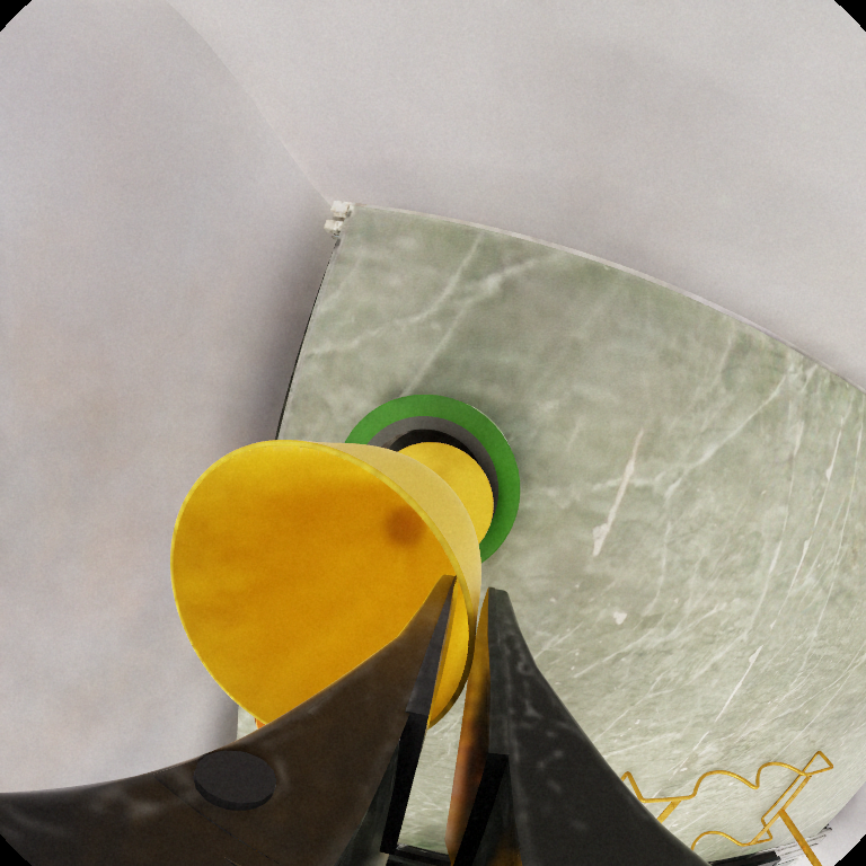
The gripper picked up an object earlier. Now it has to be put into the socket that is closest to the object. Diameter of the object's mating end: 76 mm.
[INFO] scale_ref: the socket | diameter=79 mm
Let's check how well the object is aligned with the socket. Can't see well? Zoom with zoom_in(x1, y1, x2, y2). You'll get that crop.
zoom_in(170, 350, 570, 750)
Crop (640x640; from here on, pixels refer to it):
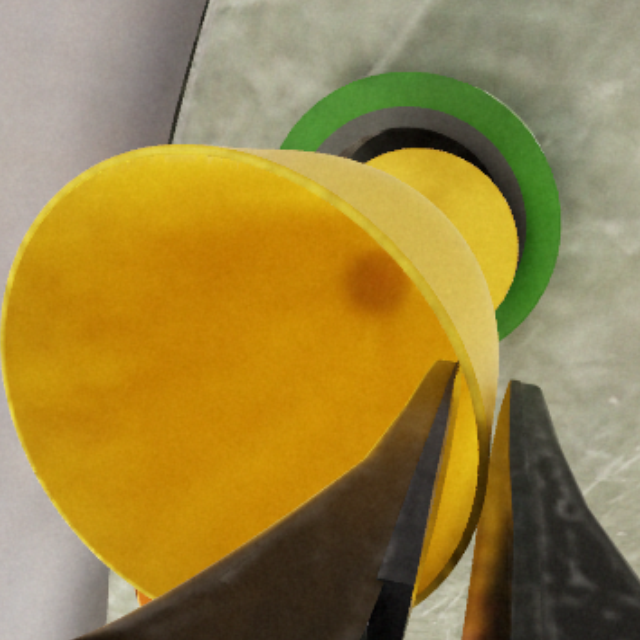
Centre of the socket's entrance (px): (406, 225)
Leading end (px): (418, 247)
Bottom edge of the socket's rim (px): (406, 318)
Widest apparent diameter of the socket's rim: 196 px
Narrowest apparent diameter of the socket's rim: 188 px
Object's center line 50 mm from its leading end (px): (386, 273)
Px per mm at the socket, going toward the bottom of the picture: 2.4
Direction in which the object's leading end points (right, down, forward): [0.19, 0.00, 0.98]
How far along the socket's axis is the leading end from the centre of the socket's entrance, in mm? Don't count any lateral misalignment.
Can't tell exactly when looking along the axis: about 0 to 23 mm. A look from the side would help.
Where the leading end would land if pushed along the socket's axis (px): (422, 240)
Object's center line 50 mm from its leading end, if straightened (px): (393, 281)
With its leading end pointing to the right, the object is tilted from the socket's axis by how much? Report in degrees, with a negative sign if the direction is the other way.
2
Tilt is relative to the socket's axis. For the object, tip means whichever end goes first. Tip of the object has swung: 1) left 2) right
2
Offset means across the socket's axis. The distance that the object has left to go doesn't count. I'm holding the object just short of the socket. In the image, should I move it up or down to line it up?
up
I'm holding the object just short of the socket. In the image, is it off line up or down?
down
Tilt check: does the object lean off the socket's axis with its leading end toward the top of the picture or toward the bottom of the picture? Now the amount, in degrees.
Down, 3 deg
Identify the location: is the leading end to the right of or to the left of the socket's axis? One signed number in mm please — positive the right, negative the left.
6.7
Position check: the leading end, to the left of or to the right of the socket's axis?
Right
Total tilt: 4 deg
